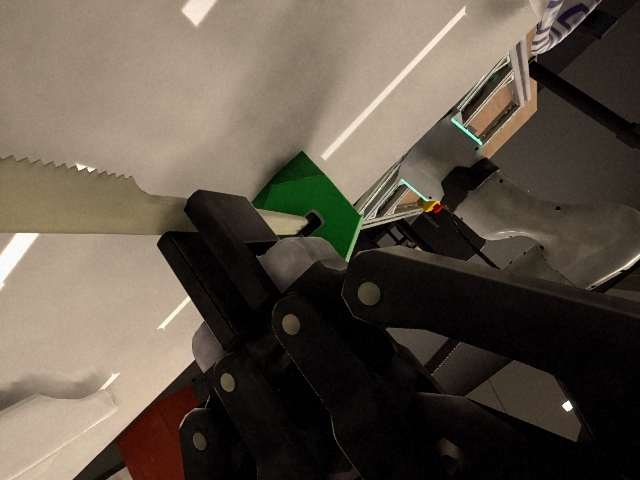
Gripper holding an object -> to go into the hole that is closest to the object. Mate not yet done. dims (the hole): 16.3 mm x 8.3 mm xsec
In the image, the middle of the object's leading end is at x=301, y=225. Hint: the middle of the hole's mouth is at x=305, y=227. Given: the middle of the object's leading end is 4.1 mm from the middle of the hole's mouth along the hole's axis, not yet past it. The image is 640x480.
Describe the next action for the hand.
Swing the object's tail end 15 degrees right, pivoting on its leading end. Then guide it straight in.
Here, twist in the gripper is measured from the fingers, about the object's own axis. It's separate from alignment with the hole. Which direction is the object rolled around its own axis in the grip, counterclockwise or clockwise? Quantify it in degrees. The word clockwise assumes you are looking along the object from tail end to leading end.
clockwise, 3 degrees
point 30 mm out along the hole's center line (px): x=289, y=226
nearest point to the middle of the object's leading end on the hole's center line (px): x=304, y=227
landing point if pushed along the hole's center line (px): x=303, y=225
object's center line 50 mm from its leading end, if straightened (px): x=264, y=224
